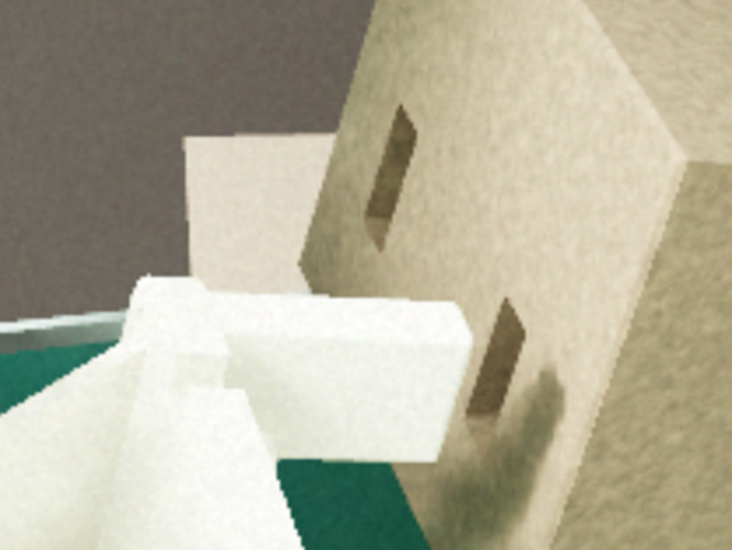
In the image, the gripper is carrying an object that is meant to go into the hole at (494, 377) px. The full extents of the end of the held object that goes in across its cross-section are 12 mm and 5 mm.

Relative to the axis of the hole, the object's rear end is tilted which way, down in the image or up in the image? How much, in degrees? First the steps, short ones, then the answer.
Leading end at (448, 383)
30 mm back along its center line: (65, 369)
If it were straight, that would be at (69, 362)
The difference has a component of 6.9 px down in the image
At about 13.73 px/mm, that's 6.9 / 13.73 = 0.5 mm
Its rear end leans asin(0.5 / 30) = 1° that way, so its leading end points up in the image
=> Down, 1 deg

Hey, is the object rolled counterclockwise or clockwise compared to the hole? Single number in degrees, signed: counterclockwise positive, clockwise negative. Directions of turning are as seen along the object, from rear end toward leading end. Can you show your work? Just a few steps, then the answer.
Across its leading end, its midline runs from (428, 445) to (468, 319)
Matched to the hole, that would run from (429, 446) to (467, 318)
So it's rolled about 2° clockwise
=> -2

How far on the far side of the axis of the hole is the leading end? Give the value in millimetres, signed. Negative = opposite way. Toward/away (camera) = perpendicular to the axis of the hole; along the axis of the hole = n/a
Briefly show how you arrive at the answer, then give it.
Leading end at (448, 383), hole at (494, 377)
Gap along the axis ≈ 9.9 mm
Pushed straight in, it lands at (567, 389)
Its miss has a component of 73.7 px towards the camera
Scale that way ≈ 5.36 px/mm
Offset = 73.7 / 5.36 = 13.8 mm
=> -13.8

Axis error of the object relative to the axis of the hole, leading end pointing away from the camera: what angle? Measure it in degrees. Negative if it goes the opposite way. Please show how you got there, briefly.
If it were straight, the object would be seen about 67° from end-on
It's seen about 68° from end-on
Its rear end leans 68 - 67 = 1° away from the camera, so its leading end points towards the camera
=> -1
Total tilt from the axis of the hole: 2 deg
